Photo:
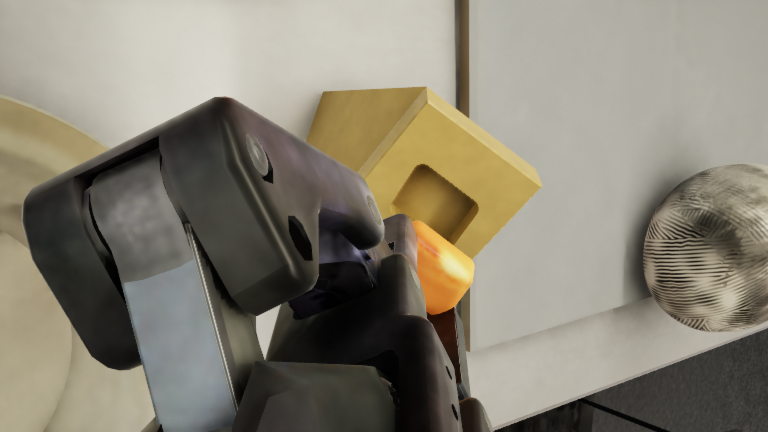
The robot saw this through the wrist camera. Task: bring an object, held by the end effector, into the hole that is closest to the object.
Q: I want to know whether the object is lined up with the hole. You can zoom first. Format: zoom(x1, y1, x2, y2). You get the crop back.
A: zoom(300, 120, 540, 360)
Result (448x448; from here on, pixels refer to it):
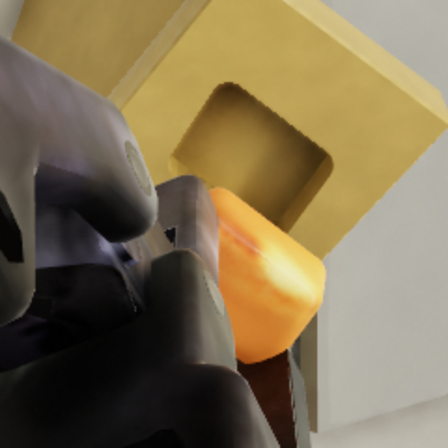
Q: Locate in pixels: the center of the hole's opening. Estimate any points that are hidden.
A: [251, 164]
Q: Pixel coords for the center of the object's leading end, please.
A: [244, 258]
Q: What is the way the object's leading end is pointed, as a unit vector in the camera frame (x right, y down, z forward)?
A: [0.11, -0.43, 0.90]
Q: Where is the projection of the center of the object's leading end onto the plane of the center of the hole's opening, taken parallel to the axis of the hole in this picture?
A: [238, 159]
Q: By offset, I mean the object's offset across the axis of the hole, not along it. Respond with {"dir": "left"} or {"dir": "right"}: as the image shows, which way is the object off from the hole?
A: {"dir": "left"}
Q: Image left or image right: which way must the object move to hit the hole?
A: Image right
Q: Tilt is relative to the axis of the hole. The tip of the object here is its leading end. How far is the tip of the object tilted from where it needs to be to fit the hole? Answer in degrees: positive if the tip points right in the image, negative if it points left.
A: +4°
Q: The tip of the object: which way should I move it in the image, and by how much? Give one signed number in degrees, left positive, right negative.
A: 4°
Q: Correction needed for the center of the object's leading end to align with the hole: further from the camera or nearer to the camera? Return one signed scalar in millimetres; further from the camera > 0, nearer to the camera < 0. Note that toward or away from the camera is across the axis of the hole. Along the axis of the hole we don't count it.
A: 1.1
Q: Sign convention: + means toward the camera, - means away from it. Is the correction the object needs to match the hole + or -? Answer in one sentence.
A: The correction is -.
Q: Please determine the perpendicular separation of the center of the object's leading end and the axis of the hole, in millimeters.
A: 2.3 mm
